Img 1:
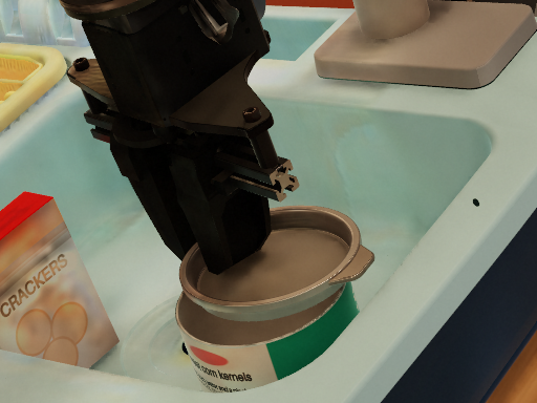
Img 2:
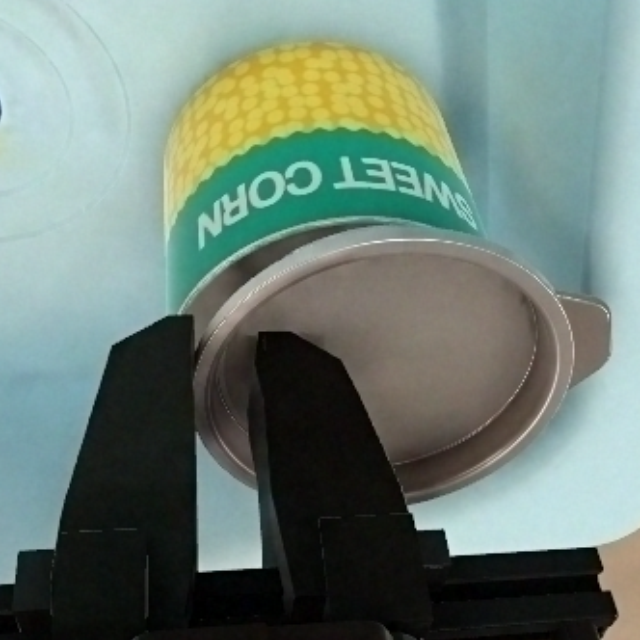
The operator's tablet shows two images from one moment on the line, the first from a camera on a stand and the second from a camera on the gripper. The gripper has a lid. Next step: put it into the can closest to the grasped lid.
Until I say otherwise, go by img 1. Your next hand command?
Swing the lid's back end 2° to the left and 3° nearer to the camera, pivoting on its leading end. Shift the lid 6.2 mm to the left and 1.4 mm further from the camera. Then push it straight in.

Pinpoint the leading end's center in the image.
[274, 275]

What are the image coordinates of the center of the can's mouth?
[260, 290]

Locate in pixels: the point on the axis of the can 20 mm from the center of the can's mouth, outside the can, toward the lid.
[244, 242]

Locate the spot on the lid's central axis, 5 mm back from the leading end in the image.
[271, 263]

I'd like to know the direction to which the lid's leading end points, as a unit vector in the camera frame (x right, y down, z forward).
[0.23, 0.85, 0.47]

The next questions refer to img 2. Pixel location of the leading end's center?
[377, 356]

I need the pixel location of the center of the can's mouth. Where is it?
[343, 354]

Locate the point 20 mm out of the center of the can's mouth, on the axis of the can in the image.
[361, 445]

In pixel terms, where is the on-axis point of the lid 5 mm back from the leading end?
[381, 377]

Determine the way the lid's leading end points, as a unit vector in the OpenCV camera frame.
[-0.13, -0.69, 0.71]

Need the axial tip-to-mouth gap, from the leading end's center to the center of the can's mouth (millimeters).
5.0 mm

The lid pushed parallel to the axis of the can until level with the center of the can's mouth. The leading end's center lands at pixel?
[372, 335]

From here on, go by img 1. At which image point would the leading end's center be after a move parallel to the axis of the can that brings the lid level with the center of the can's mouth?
[278, 287]

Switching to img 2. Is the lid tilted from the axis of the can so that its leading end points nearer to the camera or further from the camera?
Further

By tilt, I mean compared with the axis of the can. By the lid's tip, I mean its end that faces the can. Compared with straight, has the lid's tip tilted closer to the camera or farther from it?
Farther from the camera.
